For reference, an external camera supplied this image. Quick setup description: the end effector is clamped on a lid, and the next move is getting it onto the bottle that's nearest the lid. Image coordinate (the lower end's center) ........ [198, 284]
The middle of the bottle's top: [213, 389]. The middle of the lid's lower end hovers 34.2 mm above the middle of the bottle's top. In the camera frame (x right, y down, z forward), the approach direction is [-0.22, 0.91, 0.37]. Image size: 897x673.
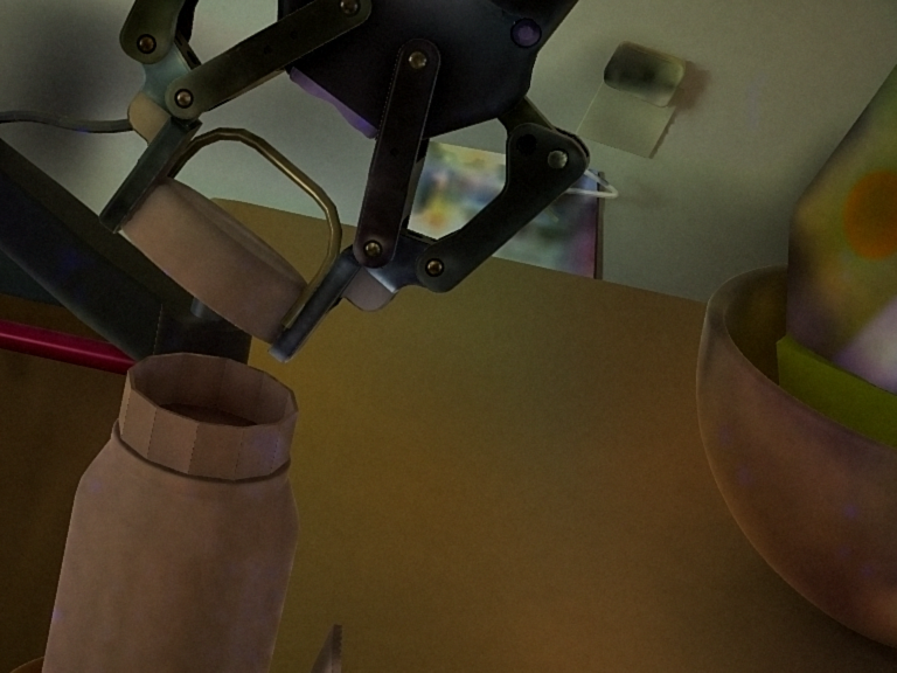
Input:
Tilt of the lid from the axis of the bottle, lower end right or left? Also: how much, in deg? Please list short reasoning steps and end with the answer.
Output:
Lower end at [198, 284]
30 mm back along its center line: [259, 205]
If it were straight, that would be at [217, 191]
The difference has a component of 44.7 px right
At about 3.38 px/mm, that's 44.7 / 3.38 = 13.2 mm
Its back end leans asin(13.2 / 30) = 26° that way, so its lower end points left
Answer: left, 26°
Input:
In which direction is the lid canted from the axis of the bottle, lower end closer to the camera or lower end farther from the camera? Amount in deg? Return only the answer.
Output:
closer, 14°
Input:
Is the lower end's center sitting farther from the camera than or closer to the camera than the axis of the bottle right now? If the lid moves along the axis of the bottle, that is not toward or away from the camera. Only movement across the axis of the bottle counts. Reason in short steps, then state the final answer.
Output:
Lower end at [198, 284], bottle at [213, 389]
Gap along the axis ≈ 34.2 mm
Pushed straight on, it lands at [177, 387]
Its miss has a component of 4.4 px closer to the camera
Scale that way ≈ 1.31 px/mm
Offset = 4.4 / 1.31 = 3.4 mm
Answer: closer
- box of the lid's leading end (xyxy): [118, 222, 277, 346]
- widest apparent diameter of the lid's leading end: 199 px
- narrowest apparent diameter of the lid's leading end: 25 px
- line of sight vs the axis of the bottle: 67°
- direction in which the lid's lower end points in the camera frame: [-0.62, 0.78, 0.09]
